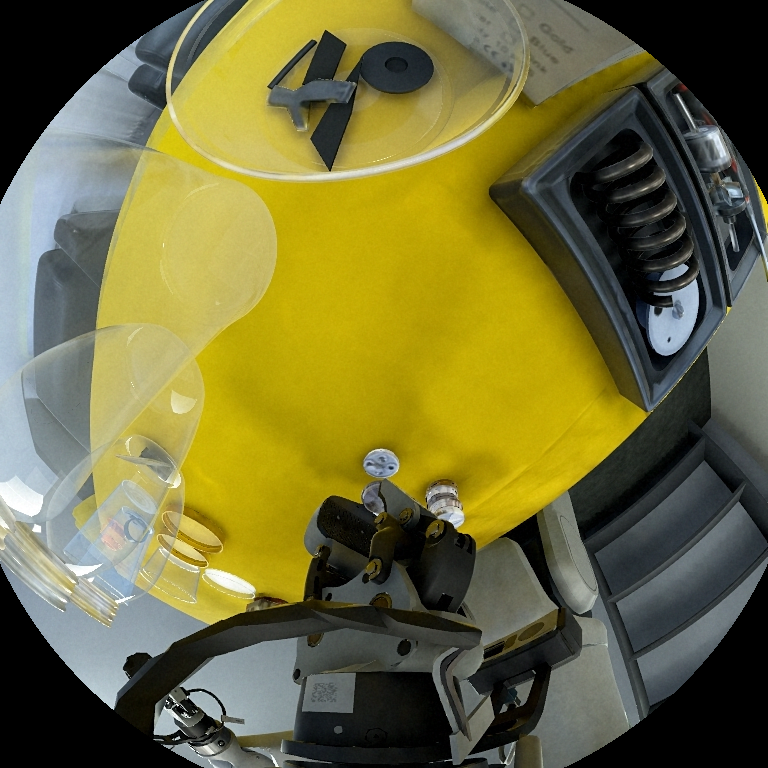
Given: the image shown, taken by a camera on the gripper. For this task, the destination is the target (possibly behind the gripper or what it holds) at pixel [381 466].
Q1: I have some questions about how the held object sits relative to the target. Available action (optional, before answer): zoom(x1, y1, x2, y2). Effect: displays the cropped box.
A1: zoom(330, 430, 430, 530)
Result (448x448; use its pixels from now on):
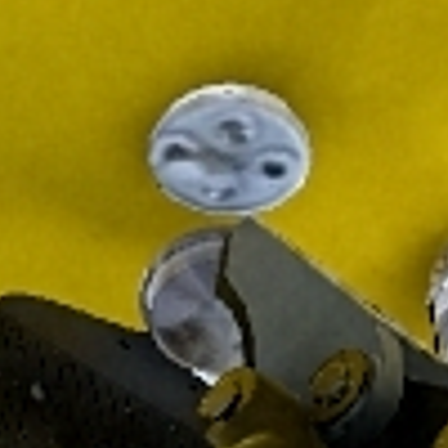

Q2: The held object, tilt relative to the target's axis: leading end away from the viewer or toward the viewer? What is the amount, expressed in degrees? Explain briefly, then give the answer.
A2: If it were straight, the held object would be seen about 50° from end-on
It's seen about 40° from end-on
Its tail end leans 50 - 40 = 10° toward the viewer, so its leading end points away from the viewer
Final answer: Away, 10°
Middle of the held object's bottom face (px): [228, 291]
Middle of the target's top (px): [230, 163]
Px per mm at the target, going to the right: 6.2
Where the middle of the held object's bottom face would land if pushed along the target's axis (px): [230, 170]
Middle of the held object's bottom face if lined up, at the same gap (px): [228, 284]
